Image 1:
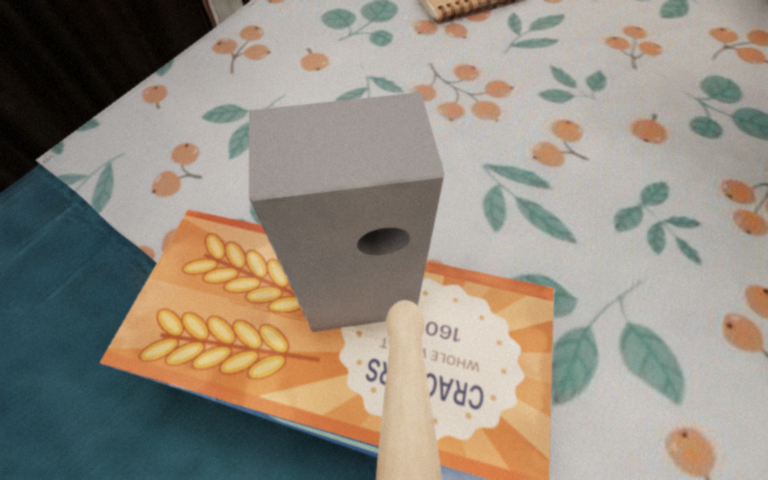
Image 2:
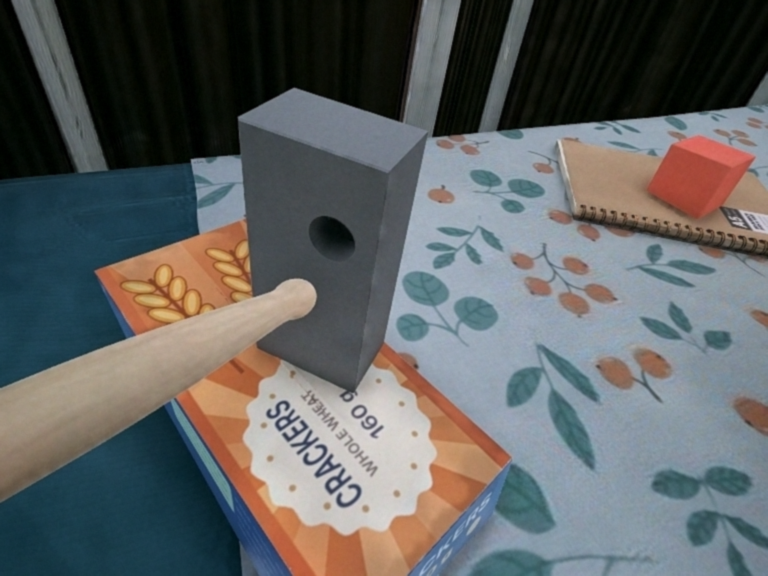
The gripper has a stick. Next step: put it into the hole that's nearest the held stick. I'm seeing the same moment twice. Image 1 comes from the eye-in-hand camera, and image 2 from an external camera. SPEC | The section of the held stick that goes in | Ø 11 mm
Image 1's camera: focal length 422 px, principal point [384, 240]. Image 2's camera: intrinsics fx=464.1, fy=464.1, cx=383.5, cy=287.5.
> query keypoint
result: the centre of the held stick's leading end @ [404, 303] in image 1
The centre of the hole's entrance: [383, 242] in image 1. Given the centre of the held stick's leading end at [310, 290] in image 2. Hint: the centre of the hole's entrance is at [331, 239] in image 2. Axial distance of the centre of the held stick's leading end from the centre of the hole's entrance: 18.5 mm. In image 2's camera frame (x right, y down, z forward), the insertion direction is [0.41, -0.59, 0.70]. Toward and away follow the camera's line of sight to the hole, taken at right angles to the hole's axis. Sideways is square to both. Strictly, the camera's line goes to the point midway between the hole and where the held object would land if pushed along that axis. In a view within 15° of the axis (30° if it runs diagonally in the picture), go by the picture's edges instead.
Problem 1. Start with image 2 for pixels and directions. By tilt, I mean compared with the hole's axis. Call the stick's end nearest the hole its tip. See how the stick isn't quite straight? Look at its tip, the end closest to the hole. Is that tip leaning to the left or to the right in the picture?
Right

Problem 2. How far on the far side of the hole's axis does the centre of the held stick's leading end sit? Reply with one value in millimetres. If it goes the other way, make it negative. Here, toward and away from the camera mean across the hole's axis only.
3

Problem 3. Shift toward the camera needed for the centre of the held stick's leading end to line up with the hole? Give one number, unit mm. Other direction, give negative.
3

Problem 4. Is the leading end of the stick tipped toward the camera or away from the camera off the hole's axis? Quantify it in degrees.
away, 9.5 deg

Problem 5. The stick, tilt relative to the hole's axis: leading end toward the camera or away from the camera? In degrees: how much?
away, 9.5 deg
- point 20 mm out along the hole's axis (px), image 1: [394, 302]
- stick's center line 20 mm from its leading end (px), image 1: [406, 364]
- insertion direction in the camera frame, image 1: [-0.15, -0.86, 0.49]
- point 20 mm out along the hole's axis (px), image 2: [297, 275]
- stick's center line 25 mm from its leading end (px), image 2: [247, 321]
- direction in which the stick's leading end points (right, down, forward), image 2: [0.50, -0.30, 0.81]
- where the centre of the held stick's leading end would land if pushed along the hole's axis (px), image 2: [340, 256]
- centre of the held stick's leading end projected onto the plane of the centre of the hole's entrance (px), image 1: [394, 249]
